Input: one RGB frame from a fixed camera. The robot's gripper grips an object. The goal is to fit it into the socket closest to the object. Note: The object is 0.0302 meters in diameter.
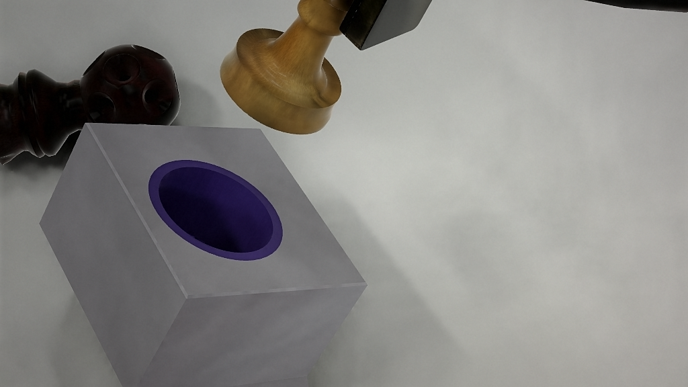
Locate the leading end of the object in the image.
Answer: [273, 94]
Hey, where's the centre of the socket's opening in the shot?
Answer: [216, 208]
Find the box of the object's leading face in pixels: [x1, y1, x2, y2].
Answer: [218, 53, 327, 137]
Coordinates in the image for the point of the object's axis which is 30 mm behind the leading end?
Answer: [327, 3]
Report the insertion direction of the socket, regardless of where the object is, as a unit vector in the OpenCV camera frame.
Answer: [-0.45, 0.73, 0.51]
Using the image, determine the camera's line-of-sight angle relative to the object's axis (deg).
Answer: 57 deg
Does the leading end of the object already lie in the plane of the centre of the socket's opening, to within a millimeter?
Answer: No
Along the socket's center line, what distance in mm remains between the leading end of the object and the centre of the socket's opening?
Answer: 35.8 mm
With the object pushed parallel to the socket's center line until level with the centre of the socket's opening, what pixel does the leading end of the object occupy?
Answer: [216, 198]
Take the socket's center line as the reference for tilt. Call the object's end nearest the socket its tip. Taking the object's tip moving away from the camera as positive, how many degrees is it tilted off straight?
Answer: 5°
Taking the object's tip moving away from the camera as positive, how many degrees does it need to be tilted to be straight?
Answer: -5°
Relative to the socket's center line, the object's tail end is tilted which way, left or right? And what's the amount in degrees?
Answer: Right, 1 deg
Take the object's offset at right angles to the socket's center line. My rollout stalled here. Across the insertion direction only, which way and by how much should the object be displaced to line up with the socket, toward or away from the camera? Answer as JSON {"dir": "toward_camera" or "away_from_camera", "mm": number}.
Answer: {"dir": "toward_camera", "mm": 4.3}
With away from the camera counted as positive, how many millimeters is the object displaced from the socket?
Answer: 4.3 mm
